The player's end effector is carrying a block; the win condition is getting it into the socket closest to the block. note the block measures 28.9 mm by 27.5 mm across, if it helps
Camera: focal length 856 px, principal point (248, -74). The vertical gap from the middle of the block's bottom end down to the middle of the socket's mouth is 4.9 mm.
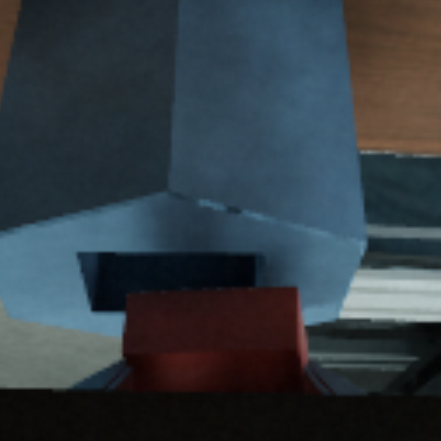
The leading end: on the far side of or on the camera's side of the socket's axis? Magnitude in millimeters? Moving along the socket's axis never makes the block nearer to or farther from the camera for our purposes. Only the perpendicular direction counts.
Far side, 2 mm

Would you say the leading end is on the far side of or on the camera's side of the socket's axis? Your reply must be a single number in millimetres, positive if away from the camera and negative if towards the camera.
+2

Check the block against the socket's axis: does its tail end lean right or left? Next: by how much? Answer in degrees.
Left, 1 deg

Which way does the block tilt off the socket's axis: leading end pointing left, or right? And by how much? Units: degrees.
Right, 1 deg

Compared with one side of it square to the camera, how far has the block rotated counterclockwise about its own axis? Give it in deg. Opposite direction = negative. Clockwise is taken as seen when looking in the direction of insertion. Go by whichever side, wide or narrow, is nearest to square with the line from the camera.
+8

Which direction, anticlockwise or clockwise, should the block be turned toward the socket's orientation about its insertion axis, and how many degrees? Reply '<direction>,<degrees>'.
clockwise,9

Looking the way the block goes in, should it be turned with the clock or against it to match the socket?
With it

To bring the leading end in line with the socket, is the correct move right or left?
Left

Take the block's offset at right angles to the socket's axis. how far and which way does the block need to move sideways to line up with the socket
9 mm left
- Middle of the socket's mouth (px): (173, 285)
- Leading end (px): (222, 318)
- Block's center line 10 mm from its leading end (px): (220, 379)
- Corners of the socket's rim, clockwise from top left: (75, 252), (266, 253), (256, 313), (91, 313)
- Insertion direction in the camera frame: [-0.01, -0.74, 0.67]
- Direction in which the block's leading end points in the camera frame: [0.01, -0.71, 0.71]
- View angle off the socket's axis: 71 deg
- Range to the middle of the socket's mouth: 16.7 cm
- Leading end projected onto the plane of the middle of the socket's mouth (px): (222, 290)
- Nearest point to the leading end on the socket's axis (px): (171, 313)
